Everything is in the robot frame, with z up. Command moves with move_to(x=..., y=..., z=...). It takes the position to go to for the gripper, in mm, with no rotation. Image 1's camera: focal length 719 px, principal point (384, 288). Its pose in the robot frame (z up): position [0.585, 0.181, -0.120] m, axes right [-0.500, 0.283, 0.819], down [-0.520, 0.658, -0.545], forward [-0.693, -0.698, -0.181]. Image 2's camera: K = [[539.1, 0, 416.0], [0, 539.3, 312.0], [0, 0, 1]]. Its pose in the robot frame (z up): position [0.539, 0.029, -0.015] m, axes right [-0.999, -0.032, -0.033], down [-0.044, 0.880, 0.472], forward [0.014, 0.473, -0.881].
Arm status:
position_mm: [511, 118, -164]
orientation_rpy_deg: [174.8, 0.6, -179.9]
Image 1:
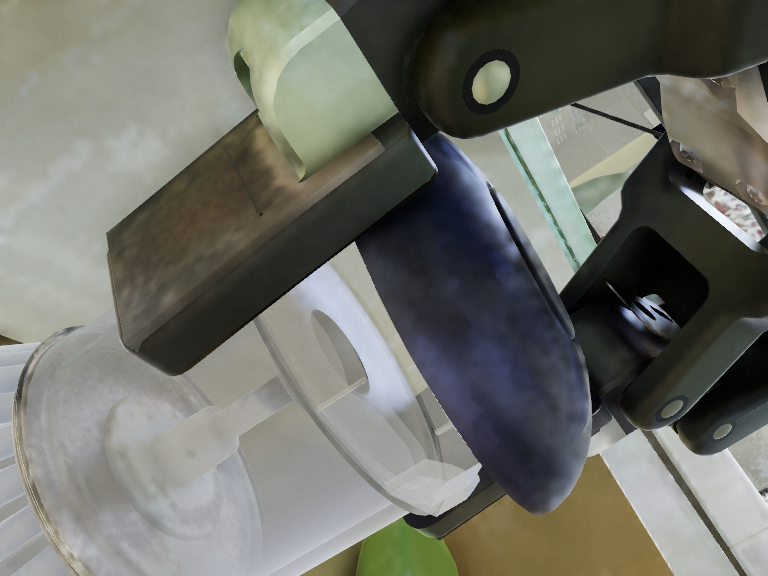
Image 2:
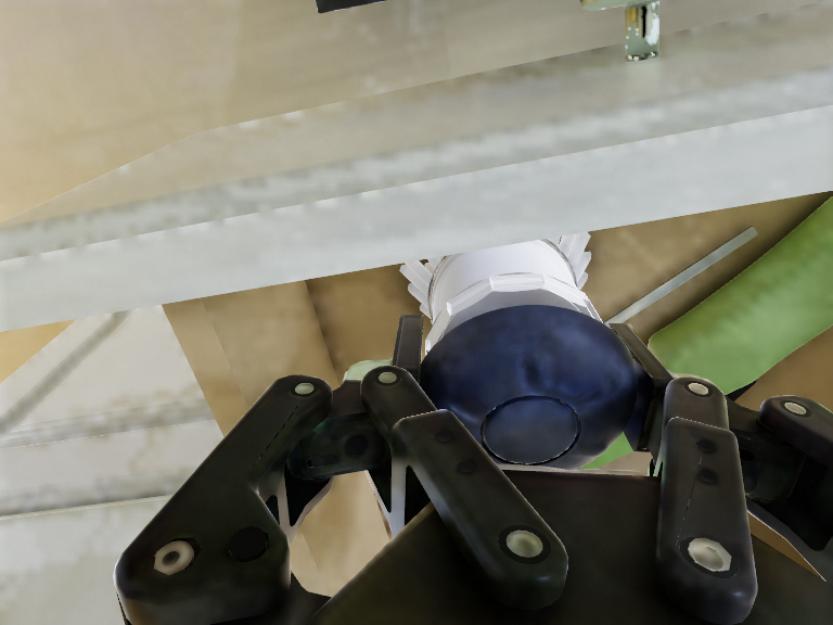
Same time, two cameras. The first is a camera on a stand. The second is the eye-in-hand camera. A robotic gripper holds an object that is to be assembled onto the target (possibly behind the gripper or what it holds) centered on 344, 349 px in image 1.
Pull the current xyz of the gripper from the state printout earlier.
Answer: [511, 118, -164]
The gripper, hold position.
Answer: move_to(x=511, y=118, z=-164)
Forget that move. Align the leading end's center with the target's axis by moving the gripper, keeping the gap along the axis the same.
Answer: move_to(x=512, y=115, z=-164)
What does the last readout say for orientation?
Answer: [174.8, 0.6, -179.9]
